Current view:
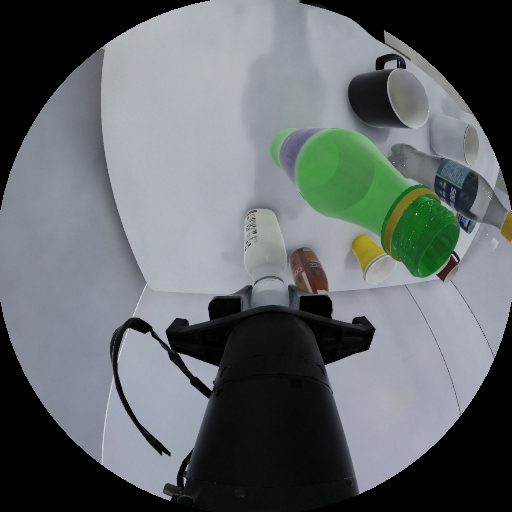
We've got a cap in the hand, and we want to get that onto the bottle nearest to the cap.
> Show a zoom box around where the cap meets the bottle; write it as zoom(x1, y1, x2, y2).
zoom(220, 240, 320, 340)
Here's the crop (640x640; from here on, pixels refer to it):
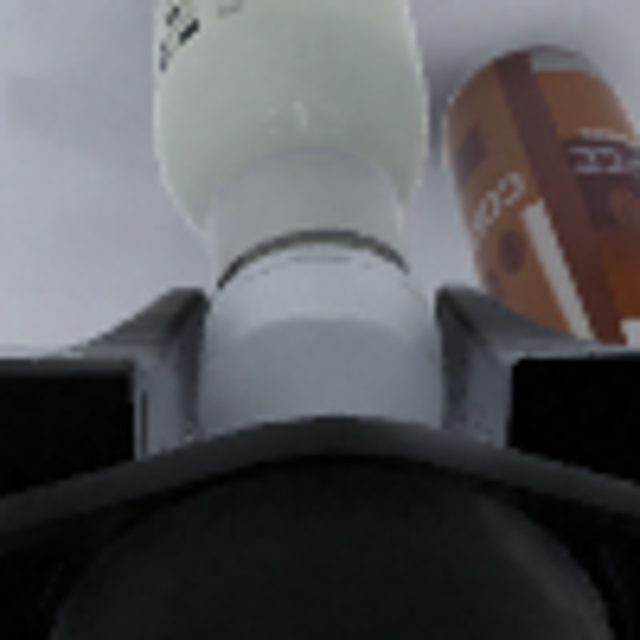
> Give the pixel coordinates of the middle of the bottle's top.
x=314, y=299
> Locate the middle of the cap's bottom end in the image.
x=320, y=346
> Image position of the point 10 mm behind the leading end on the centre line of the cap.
x=321, y=383
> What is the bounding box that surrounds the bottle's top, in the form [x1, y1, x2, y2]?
[212, 228, 413, 361]
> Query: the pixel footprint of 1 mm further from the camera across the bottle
3.9
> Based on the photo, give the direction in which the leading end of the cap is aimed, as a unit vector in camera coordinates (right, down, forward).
[0.06, -0.41, 0.91]
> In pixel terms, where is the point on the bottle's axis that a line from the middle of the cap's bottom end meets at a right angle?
x=318, y=332
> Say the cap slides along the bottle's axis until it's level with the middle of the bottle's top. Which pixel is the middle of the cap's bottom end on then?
x=316, y=313
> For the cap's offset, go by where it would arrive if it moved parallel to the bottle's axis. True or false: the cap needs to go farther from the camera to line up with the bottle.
False
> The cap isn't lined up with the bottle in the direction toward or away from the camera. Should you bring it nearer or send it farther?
Nearer
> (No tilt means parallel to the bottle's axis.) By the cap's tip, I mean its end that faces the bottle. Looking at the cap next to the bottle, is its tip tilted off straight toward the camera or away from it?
Its tip is tilted off away from the camera.
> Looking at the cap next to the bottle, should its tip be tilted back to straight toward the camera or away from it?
Its tip should be tilted back toward the camera.
